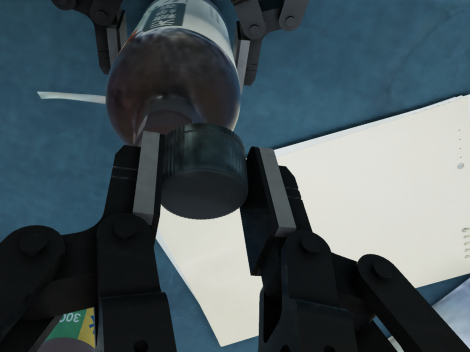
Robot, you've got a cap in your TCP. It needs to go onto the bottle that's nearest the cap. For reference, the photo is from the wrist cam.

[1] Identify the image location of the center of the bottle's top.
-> (166, 149)

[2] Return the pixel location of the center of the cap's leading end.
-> (201, 152)

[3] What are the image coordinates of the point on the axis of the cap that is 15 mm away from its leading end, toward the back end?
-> (202, 187)

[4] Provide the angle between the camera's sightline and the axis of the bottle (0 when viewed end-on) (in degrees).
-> 28 degrees

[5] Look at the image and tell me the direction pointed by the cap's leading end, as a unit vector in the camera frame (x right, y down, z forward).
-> [-0.06, -0.79, 0.61]

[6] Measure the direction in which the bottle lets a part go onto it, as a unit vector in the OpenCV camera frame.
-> [-0.06, -0.52, 0.85]

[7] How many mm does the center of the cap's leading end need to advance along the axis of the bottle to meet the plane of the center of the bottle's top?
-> 15.6 mm

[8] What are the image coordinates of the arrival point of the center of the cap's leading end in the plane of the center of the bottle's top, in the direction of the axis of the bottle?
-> (202, 133)

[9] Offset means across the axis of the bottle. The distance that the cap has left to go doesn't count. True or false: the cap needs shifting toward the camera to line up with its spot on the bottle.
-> False

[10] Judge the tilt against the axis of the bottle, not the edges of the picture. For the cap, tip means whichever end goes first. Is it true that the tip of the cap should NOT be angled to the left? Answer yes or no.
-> yes

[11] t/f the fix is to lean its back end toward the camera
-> true

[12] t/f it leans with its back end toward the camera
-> false
